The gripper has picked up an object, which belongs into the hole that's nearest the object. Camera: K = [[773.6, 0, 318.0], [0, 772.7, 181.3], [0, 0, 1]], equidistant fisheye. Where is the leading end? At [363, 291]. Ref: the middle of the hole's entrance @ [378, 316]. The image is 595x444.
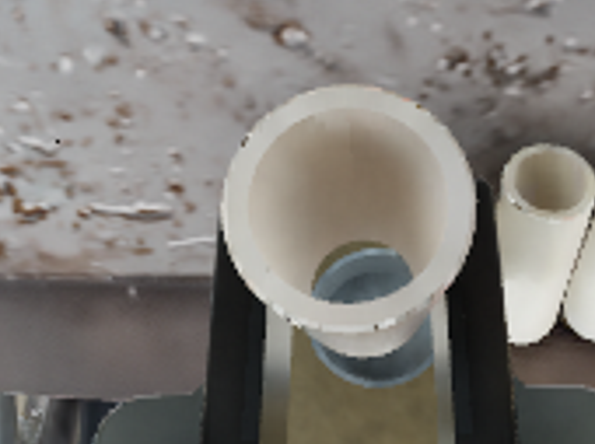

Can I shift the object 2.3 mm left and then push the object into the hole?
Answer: Not yet. That move goes the wrong way. Tilt the object's back end 7.0° up in the image, pivoting on its leading end. Shift the object 2.3 mm right. Then slide it straight in.

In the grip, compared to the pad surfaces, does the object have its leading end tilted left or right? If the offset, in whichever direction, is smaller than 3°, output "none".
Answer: none
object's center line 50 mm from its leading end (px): [353, 234]
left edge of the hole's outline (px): [313, 318]
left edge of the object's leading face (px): [297, 292]

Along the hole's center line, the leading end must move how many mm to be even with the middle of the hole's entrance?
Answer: Can't tell exactly from nearly end-on: probably 19 to 36 mm. A side view would help.
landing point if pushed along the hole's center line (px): [366, 319]
